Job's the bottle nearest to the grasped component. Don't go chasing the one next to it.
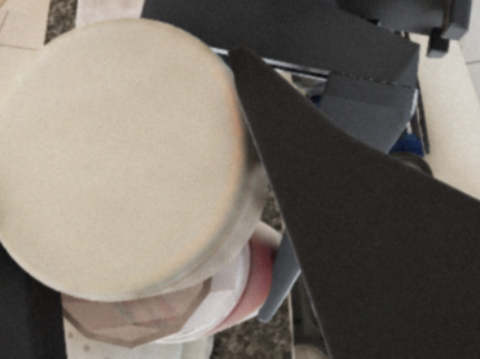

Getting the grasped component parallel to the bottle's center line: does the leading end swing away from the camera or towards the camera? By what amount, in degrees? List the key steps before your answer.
If it were straight, the grasped component would be seen about 26° from end-on
It's seen about 21° from end-on
Its tail end leans 26 - 21 = 5° towards the camera, so its leading end points away from the camera
Answer: 5° towards
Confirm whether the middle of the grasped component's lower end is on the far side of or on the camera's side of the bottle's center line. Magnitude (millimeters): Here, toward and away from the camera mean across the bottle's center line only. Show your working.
Leading end at (151, 178), bottle at (120, 255)
Gap along the axis ≈ 4.3 mm
Pushed straight on, it lands at (160, 183)
Its miss has a component of 12.8 px towards the camera
Scale that way ≈ 5.17 px/mm
Offset = 12.8 / 5.17 = 2.5 mm
Answer: 2.5 mm to the camera's side
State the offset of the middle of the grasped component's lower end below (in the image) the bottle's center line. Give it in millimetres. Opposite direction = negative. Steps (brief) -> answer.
Leading end at (151, 178), bottle at (120, 255)
Gap along the axis ≈ 4.3 mm
Pushed straight on, it lands at (160, 183)
Its miss has a component of 81.5 px up in the image
Scale that way ≈ 5.47 px/mm
Offset = 81.5 / 5.47 = 14.9 mm
Answer: -14.9
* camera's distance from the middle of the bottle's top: 8.5 cm
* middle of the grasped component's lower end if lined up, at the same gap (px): (109, 253)
